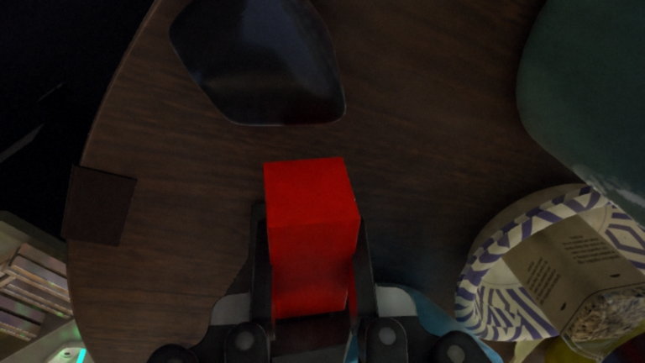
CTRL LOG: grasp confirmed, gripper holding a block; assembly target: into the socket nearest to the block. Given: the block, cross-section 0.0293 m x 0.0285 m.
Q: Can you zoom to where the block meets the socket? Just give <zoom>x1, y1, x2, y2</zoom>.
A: <zoom>200, 103, 460, 363</zoom>
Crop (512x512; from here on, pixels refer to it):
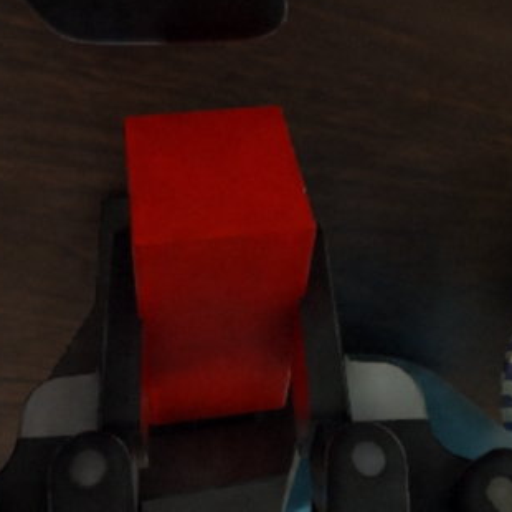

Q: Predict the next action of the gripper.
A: Tilt the block's tail end 6 degrees farther from the camera, pivoting on its leading end. Move the block 4.5 mm left. Then guide it straight in.

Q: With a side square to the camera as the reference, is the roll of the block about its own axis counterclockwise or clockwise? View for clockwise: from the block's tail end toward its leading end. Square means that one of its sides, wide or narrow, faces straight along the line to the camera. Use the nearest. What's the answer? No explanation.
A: counterclockwise

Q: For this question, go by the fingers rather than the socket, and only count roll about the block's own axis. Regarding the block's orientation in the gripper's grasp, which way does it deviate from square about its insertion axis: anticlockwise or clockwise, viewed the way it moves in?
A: Anticlockwise

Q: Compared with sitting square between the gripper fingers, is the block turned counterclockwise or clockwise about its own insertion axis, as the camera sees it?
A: Counterclockwise
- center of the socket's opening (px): (188, 368)
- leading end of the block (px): (209, 355)
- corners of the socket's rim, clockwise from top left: (117, 323), (240, 308), (267, 419), (127, 440)
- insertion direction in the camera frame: [-0.05, 0.78, 0.62]
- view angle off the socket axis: 35 degrees
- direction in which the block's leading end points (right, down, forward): [-0.04, 0.71, 0.70]
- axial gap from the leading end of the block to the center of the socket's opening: 5.0 mm
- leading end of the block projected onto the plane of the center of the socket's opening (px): (208, 369)
